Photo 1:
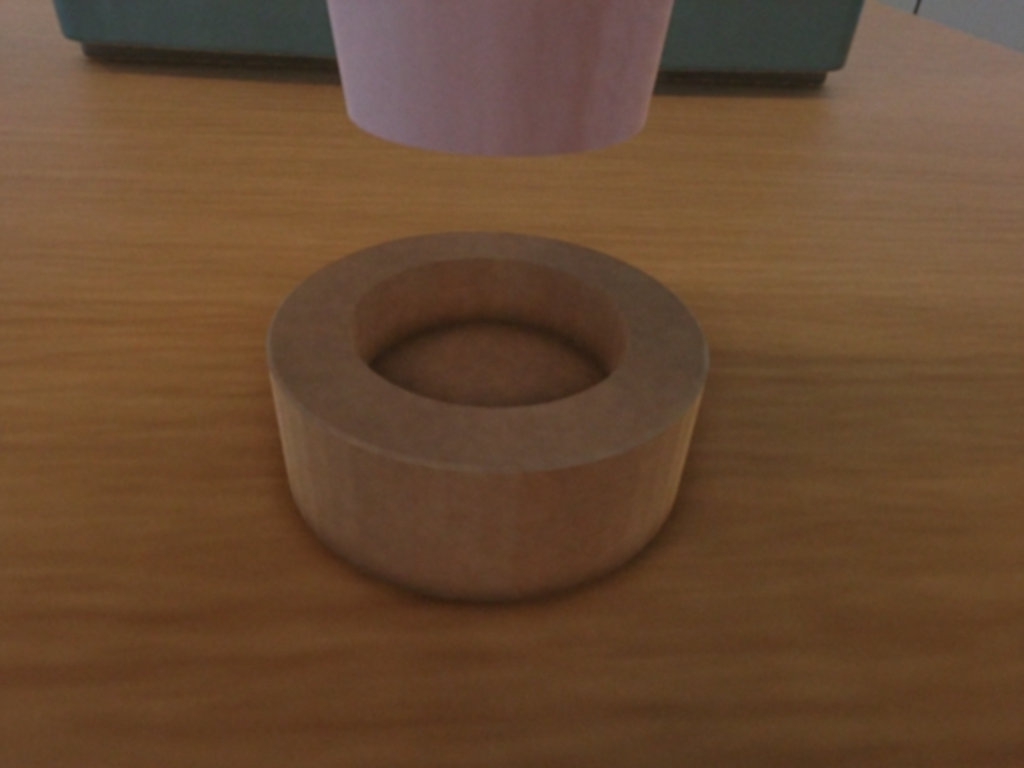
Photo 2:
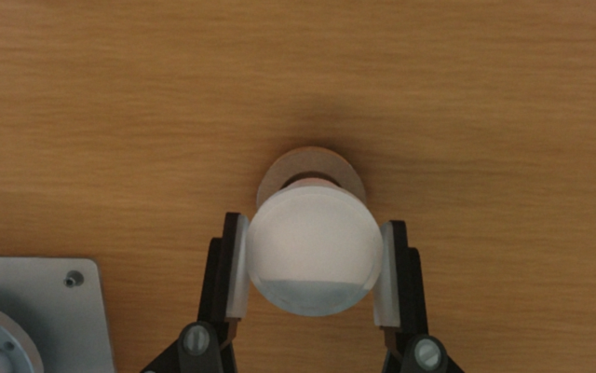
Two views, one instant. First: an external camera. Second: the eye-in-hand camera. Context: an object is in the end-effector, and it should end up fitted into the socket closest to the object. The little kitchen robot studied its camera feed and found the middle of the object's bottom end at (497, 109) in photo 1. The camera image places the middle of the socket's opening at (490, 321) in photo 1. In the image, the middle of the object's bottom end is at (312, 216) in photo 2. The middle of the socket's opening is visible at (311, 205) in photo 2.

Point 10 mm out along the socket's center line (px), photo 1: (492, 269)
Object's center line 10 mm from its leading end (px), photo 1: (499, 36)
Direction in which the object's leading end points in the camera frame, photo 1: [-0.04, 0.82, 0.57]
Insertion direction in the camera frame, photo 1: [-0.05, 0.80, 0.59]
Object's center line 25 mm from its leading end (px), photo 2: (312, 232)
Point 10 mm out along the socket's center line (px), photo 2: (311, 210)
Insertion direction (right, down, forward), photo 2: [0.03, -0.23, 0.97]
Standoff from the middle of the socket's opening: 34.5 mm
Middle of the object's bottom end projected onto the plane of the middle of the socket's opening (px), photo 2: (311, 199)
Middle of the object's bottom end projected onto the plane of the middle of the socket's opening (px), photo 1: (489, 308)
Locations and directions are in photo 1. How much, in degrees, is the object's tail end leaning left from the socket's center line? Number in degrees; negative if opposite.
1
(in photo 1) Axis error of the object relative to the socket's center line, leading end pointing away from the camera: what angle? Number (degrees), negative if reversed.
-1
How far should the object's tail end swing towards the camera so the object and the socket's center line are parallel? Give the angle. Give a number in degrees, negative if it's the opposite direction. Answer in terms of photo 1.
1
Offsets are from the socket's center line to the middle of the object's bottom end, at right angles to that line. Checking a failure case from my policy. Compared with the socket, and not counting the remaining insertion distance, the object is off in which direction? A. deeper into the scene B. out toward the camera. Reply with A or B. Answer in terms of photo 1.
A
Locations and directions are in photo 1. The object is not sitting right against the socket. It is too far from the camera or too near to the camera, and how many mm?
Too far from the camera, by 4.4 mm.
